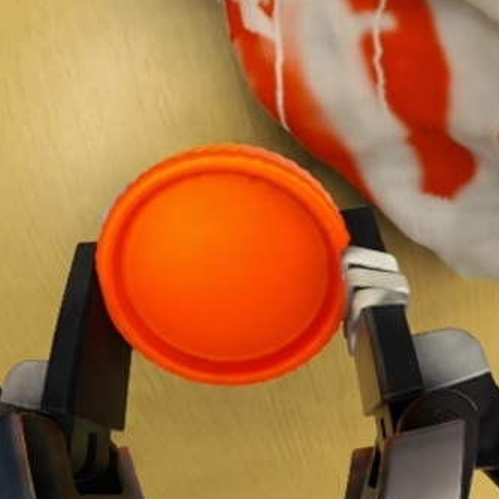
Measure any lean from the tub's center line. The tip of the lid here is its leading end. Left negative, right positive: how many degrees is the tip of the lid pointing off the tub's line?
7°
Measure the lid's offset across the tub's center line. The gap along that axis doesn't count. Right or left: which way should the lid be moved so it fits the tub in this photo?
left
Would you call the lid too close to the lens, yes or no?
Yes
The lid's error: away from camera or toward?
Toward the camera.
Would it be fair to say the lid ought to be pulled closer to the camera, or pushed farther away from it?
pushed
